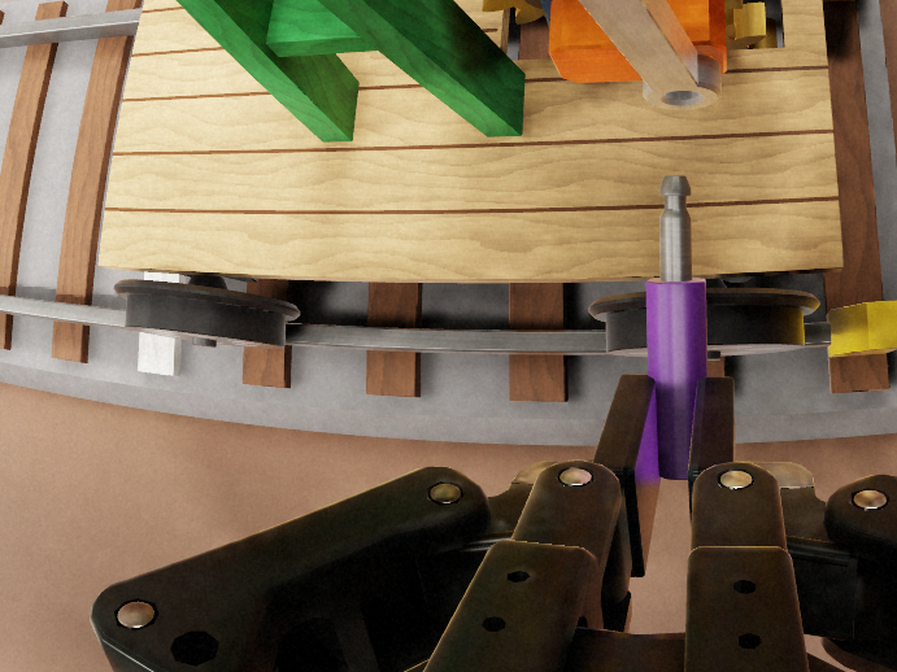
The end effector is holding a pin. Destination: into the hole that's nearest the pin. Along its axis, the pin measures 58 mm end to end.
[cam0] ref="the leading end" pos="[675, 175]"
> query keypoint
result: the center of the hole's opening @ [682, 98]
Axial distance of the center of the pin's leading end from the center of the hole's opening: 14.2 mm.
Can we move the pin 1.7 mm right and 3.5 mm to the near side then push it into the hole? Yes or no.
No. Tilt the pin's tail end 13.2° to the near side, pivoting on its leading end. Then make that move, and guide it straight in.
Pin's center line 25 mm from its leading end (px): [676, 307]
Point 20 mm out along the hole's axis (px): [684, 201]
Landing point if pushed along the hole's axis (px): [673, 104]
